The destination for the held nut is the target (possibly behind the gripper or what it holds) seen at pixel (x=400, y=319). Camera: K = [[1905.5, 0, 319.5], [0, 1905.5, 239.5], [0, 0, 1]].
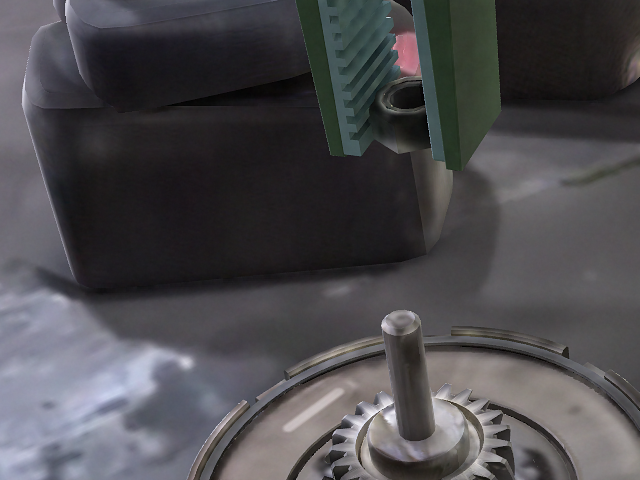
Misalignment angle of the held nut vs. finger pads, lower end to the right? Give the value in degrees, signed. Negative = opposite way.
0
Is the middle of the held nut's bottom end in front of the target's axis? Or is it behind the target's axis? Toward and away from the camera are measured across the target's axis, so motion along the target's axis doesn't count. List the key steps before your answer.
Lower end at (415, 128), target at (400, 319)
Gap along the axis ≈ 53.3 mm
Pushed straight on, it lands at (441, 320)
Its miss has a component of 6.5 px toward the viewer
Scale that way ≈ 2.73 px/mm
Offset = 6.5 / 2.73 = 2.4 mm
Final answer: In front
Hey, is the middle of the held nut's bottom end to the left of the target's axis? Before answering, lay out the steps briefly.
Lower end at (415, 128), target at (400, 319)
Gap along the axis ≈ 53.3 mm
Pushed straight on, it lands at (441, 320)
Its miss has a component of 40.8 px to the right
Scale that way ≈ 4.32 px/mm
Offset = 40.8 / 4.32 = 9.4 mm
Final answer: No
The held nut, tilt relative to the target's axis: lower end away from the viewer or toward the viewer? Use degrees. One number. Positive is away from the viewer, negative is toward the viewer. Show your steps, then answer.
If it were straight, the held nut would be seen about 57° from end-on
It's seen about 57° from end-on
Its rear end leans 57 - 57 = 0°
Final answer: 0
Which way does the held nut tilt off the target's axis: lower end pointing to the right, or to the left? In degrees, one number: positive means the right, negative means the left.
+1
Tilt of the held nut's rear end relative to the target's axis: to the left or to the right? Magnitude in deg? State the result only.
Left, 1°
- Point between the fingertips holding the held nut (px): (415, 129)
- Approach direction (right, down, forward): [0.14, 0.79, 0.59]
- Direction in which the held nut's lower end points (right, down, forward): [0.15, 0.80, 0.58]
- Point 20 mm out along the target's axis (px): (389, 251)
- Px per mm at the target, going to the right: 4.3
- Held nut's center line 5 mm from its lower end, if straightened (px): (412, 109)
